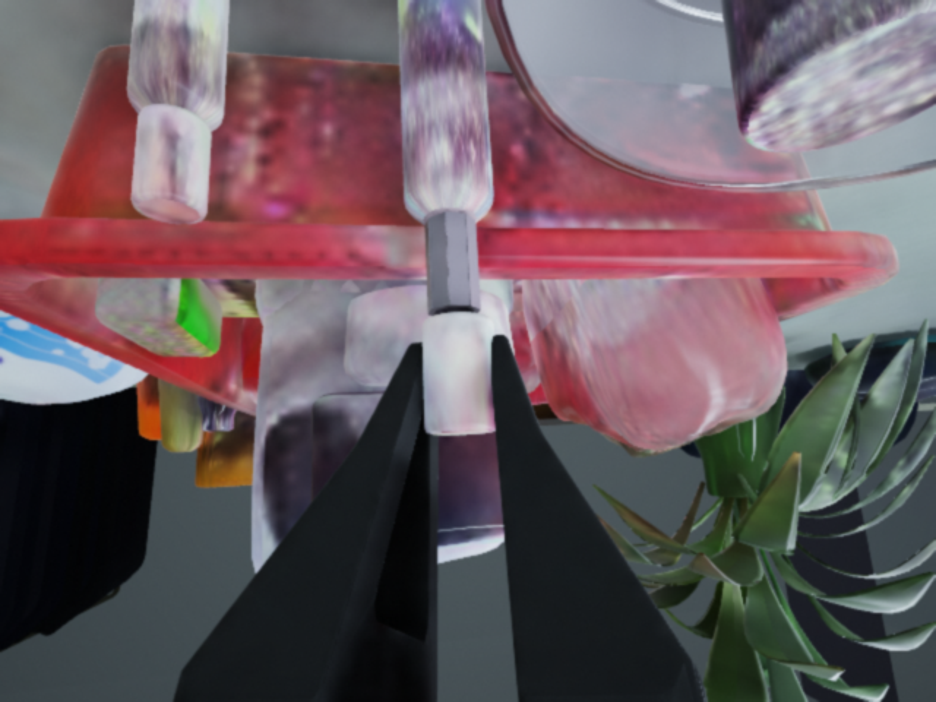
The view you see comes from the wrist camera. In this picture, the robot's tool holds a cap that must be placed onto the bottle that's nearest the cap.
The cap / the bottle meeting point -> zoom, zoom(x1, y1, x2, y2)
zoom(350, 260, 560, 470)
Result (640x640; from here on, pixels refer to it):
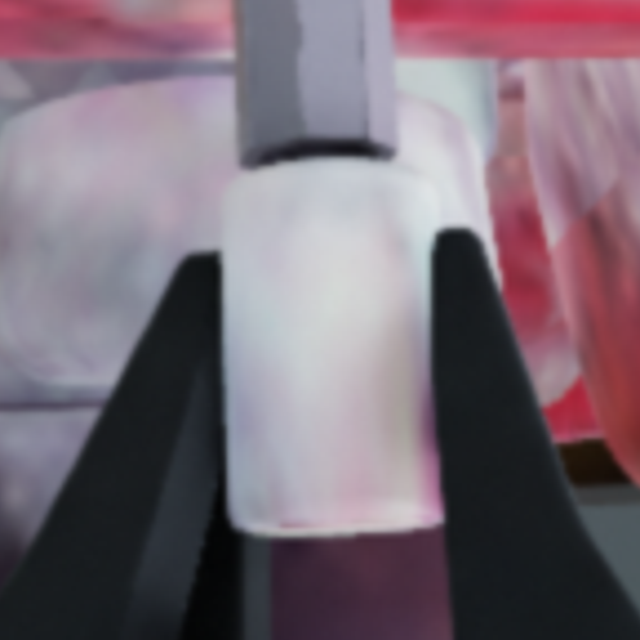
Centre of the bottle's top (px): x=318, y=159
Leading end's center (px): x=329, y=185
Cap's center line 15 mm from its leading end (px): x=336, y=379
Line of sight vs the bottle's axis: 74 degrees
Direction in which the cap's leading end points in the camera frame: [-0.04, -0.97, 0.22]
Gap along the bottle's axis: 3 mm
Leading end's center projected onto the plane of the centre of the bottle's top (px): x=327, y=153
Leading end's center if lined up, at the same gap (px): x=320, y=191
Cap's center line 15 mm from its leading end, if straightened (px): x=338, y=380

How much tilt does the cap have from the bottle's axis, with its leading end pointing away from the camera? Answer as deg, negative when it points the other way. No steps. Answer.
+2

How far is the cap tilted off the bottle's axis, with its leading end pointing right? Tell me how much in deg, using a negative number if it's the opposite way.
0

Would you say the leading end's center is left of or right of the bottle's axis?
Right

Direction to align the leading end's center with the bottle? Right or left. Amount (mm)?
1 mm left
